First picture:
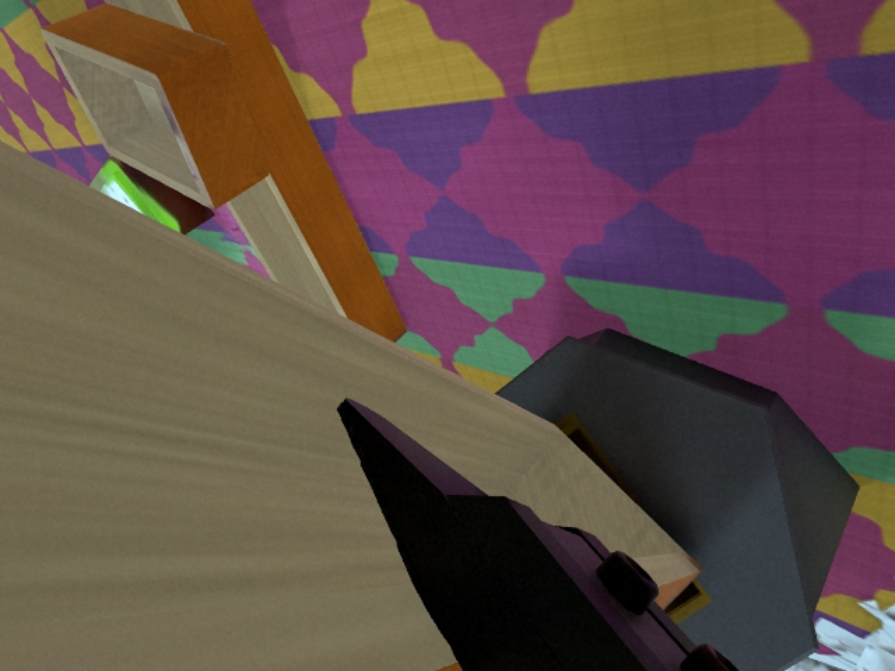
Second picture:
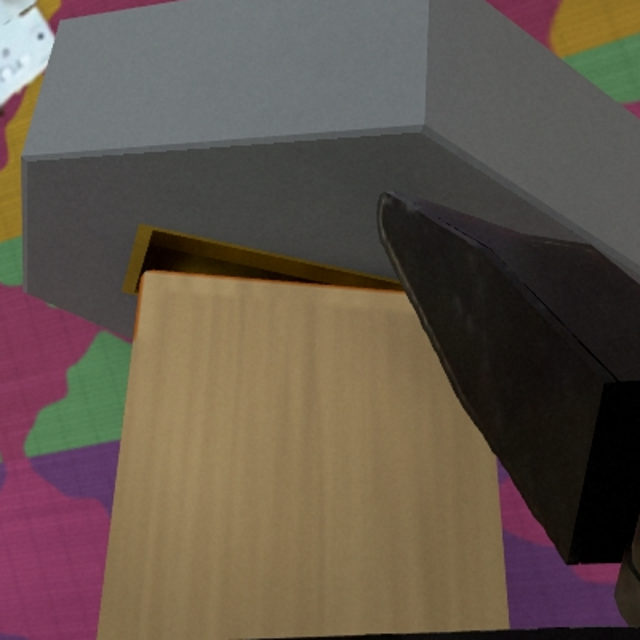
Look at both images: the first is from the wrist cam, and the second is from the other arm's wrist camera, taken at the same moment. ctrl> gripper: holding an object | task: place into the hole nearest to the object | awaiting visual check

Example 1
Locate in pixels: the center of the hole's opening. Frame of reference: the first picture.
(591, 530)
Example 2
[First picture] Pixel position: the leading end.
(588, 526)
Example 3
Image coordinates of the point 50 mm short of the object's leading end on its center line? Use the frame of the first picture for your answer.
(547, 523)
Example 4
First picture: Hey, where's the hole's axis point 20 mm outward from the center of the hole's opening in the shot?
(579, 533)
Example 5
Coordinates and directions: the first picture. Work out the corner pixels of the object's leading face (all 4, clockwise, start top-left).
(555, 425), (703, 568), (627, 644), (494, 491)
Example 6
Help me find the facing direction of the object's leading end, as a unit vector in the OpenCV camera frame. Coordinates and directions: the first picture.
[0.47, 0.29, 0.84]
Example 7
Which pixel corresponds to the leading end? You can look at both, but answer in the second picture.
(299, 313)
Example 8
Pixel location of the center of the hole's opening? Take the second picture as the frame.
(295, 297)
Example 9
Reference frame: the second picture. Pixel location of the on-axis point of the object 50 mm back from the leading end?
(293, 524)
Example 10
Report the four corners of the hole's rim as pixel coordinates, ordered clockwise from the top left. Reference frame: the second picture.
(152, 229), (490, 303), (420, 356), (134, 292)
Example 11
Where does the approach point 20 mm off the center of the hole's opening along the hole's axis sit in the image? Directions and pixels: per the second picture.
(287, 374)
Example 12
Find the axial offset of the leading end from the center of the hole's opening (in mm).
3.6 mm
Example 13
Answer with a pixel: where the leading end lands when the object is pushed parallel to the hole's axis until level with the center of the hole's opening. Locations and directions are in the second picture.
(300, 300)
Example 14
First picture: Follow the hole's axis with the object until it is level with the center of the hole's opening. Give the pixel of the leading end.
(590, 526)
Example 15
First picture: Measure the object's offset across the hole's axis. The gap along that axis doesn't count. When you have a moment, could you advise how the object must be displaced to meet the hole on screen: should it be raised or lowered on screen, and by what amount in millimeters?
Lowered, 1.7 mm
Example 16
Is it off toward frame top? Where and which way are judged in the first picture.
Yes
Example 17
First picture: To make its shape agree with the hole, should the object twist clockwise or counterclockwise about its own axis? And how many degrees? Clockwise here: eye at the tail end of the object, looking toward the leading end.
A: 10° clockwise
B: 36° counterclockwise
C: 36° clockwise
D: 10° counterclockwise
A
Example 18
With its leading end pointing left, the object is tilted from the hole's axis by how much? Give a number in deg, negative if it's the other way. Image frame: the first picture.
-3
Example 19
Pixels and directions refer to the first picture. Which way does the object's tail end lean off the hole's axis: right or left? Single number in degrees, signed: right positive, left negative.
-3
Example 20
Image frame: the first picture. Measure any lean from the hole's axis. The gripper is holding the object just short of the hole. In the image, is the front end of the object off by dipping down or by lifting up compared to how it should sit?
down
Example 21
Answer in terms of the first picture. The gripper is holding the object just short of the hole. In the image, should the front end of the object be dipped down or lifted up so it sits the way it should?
up
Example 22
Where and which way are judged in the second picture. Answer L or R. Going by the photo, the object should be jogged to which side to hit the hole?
L
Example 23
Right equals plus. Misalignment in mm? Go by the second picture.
1.3 mm
